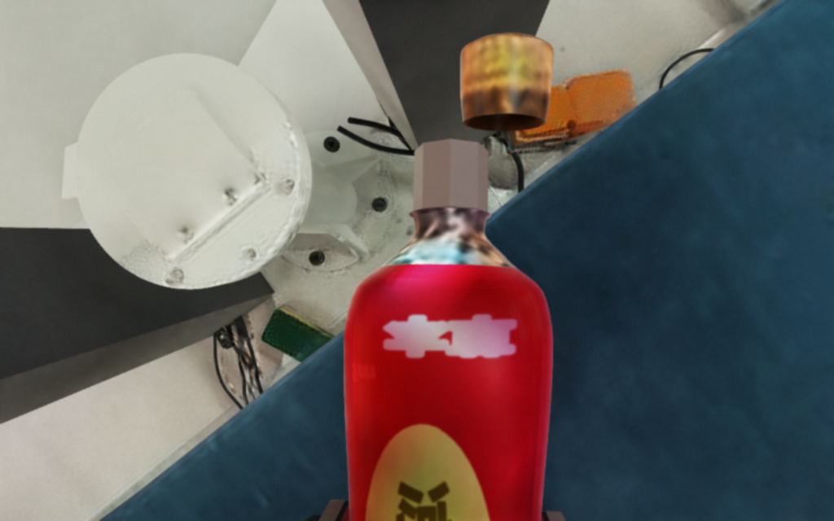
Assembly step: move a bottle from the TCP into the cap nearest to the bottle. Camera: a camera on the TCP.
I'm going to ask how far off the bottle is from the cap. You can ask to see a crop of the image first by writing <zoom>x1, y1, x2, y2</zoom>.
<zoom>300, 20, 640, 360</zoom>
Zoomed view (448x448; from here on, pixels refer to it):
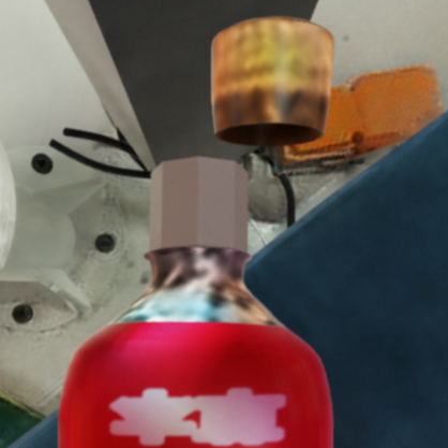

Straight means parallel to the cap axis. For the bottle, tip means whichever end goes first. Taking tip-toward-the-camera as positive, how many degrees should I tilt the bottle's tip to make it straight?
8 degrees

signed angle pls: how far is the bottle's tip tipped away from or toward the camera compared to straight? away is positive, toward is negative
+8°

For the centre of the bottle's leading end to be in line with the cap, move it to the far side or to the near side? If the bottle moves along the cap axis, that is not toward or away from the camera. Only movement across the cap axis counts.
far side

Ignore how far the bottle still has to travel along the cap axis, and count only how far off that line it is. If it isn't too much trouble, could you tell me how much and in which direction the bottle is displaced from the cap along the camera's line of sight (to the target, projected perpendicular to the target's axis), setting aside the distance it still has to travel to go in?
2.4 mm toward the camera

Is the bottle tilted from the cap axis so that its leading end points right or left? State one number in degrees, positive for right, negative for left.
-1

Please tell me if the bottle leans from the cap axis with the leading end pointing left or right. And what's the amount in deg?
1° left

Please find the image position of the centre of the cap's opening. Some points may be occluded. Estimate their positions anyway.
x=268, y=135

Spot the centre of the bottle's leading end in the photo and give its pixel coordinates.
x=199, y=172

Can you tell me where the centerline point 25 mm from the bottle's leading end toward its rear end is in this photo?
x=197, y=268

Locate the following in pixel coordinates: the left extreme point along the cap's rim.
x=217, y=135

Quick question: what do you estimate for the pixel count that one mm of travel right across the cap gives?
3.9

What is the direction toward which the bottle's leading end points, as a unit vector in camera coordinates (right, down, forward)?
[0.02, -0.99, 0.10]

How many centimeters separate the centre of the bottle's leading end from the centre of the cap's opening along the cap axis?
1.00 cm

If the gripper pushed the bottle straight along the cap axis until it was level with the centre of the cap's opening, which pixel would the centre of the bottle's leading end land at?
x=200, y=132

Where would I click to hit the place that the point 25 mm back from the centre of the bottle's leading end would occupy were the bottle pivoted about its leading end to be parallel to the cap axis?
x=196, y=269
